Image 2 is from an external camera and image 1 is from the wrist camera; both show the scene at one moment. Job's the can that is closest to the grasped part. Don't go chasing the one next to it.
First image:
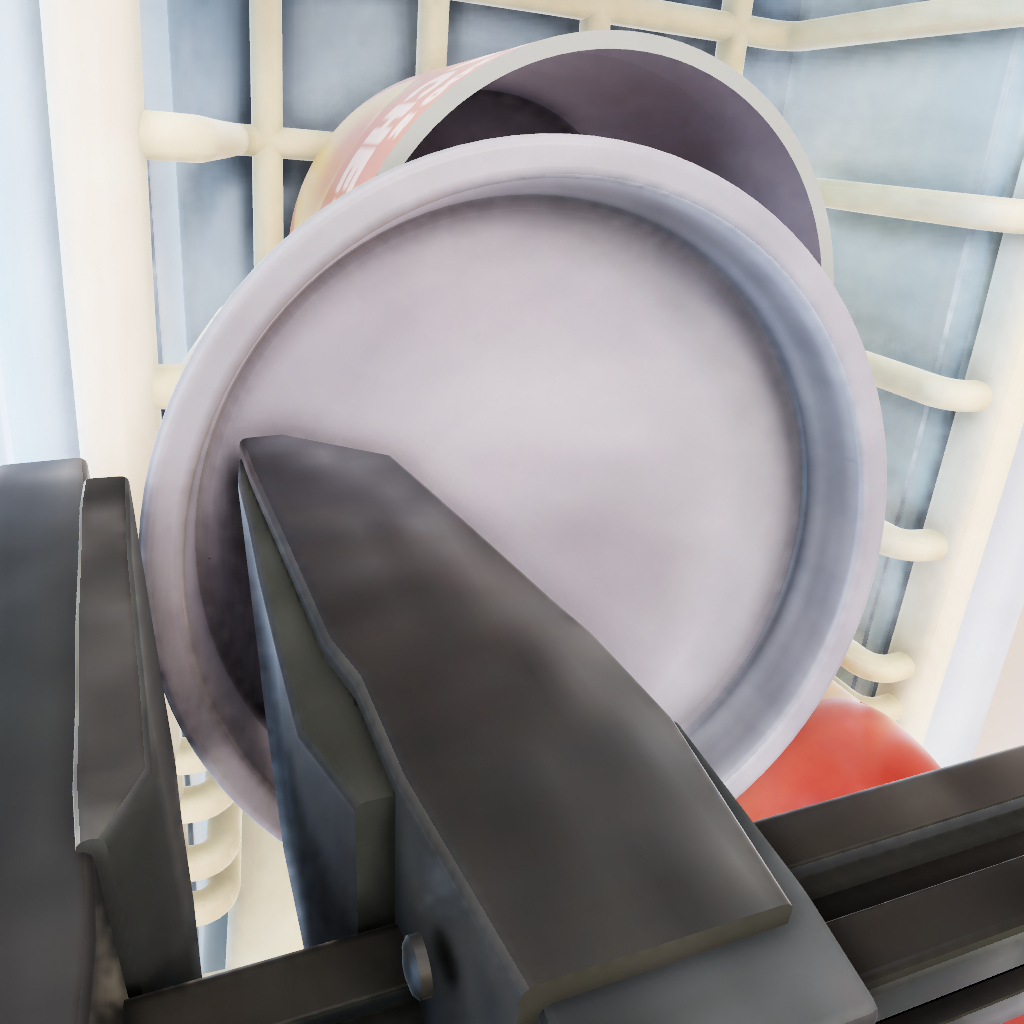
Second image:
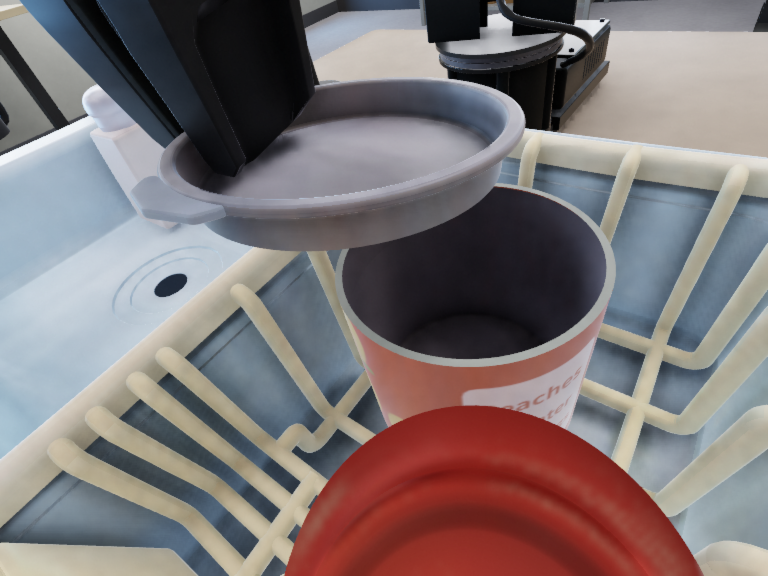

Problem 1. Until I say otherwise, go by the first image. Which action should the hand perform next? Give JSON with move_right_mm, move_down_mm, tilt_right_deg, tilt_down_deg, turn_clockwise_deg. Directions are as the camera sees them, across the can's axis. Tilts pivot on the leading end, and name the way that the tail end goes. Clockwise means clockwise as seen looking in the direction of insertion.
{"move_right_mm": 19.1, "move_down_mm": -11.4, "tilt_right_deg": 0, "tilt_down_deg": 7, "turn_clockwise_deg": 0}

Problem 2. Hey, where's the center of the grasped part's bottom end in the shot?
(528, 529)

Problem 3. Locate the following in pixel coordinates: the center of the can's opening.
(604, 331)

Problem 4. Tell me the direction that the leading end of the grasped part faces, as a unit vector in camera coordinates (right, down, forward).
[-0.33, -0.26, 0.91]

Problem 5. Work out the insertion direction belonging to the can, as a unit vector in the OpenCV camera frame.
[-0.32, -0.37, 0.87]

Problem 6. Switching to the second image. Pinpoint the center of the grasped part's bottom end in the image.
(348, 167)

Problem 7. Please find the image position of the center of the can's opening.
(465, 255)

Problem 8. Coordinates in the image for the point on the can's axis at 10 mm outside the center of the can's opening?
(463, 220)

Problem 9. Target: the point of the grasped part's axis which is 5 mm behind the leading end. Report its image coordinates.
(343, 142)

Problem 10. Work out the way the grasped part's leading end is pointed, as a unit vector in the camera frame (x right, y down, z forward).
[0.10, 0.77, 0.63]

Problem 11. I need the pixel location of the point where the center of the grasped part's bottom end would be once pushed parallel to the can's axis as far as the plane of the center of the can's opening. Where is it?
(373, 267)

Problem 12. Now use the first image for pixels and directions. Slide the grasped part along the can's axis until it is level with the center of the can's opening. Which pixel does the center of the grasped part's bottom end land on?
(450, 440)

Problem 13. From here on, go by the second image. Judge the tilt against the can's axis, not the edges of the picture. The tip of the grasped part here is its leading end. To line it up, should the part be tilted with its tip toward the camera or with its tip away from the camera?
Tilt it 5° with its tip away from the camera.

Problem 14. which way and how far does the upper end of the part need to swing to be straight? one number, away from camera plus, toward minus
-5°
